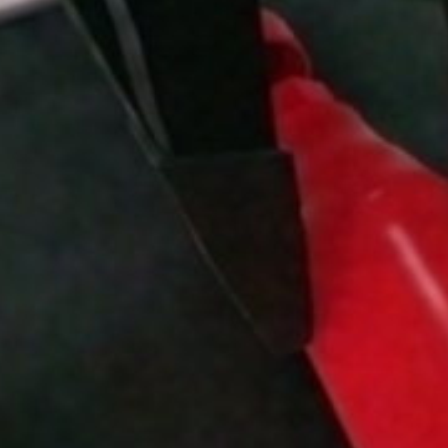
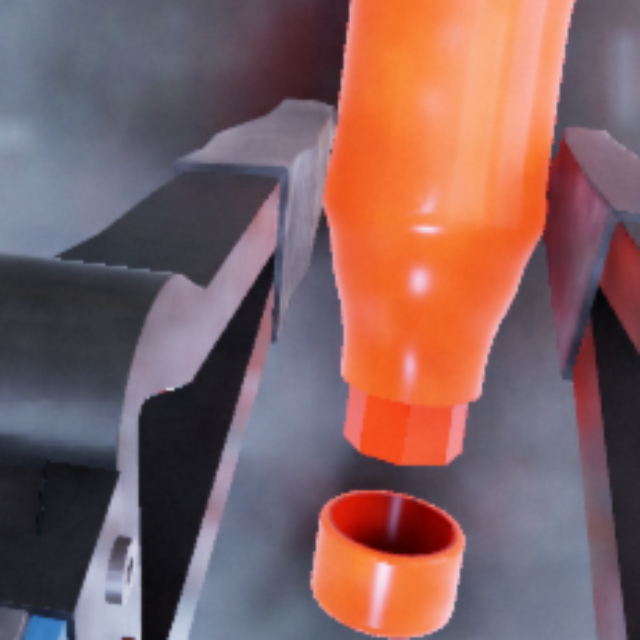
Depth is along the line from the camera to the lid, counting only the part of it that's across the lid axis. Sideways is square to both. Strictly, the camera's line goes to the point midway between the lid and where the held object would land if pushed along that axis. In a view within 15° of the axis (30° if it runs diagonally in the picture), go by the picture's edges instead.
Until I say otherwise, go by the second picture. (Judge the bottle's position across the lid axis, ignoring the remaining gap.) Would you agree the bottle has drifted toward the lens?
Yes
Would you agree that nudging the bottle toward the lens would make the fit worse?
Yes
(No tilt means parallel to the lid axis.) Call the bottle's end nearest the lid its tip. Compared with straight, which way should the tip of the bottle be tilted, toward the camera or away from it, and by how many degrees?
Away from the camera, 2°
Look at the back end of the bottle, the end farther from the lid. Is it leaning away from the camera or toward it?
Away
